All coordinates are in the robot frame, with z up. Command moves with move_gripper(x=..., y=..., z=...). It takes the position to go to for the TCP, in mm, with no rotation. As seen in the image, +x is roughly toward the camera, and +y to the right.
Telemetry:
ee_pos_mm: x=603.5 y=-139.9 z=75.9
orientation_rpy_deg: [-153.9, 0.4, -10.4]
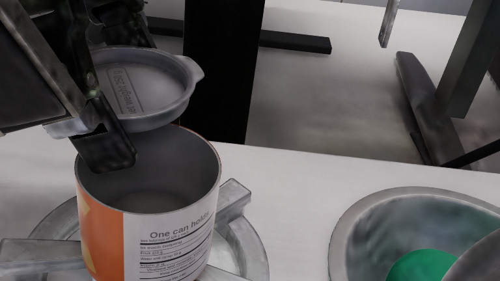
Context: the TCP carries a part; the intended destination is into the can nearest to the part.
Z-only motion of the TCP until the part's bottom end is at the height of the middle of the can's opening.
move_gripper(x=603.5, y=-139.9, z=61.5)
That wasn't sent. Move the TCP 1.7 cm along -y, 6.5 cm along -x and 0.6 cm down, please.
move_gripper(x=538.5, y=-156.9, z=69.9)
